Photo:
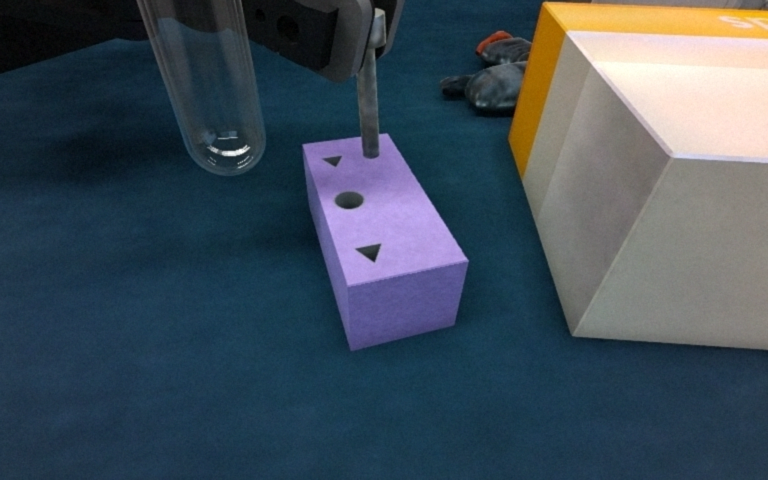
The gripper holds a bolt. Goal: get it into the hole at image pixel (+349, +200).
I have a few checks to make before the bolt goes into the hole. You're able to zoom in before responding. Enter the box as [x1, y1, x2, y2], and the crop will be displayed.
[240, 40, 450, 250]
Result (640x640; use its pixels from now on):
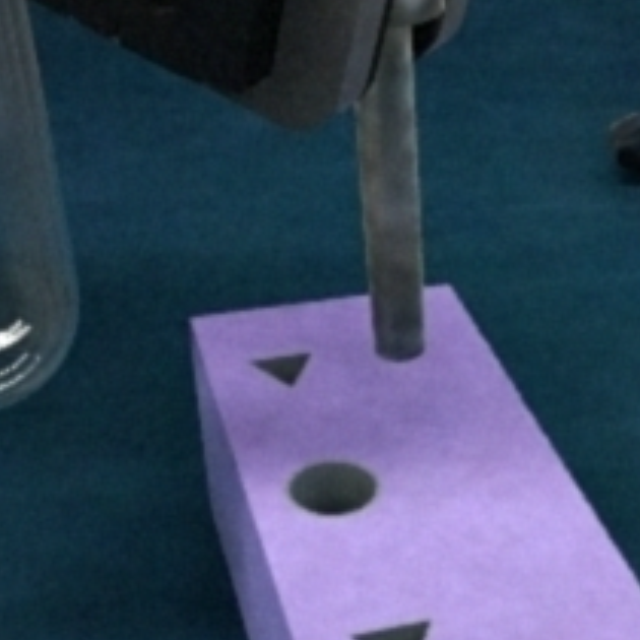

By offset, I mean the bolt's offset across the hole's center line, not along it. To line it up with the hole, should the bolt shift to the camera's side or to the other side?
the camera's side

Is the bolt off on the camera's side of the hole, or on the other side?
the other side

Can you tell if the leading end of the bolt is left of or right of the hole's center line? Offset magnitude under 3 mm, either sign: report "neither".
Right

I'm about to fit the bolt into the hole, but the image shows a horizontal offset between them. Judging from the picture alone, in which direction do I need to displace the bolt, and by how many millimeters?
Left, 7.6 mm.

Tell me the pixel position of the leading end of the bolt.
[400, 350]

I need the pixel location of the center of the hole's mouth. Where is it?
[333, 488]

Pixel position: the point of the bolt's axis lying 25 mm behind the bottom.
[385, 114]

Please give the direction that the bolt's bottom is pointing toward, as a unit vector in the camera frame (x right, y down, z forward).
[0.04, 0.76, 0.65]

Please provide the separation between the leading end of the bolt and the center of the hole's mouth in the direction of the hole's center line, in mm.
14.0 mm

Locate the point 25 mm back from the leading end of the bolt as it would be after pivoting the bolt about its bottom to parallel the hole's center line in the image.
[401, 117]

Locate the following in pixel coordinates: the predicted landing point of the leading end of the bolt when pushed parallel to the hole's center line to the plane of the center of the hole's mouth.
[399, 457]

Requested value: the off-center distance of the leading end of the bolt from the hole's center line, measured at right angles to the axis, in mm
9.4 mm
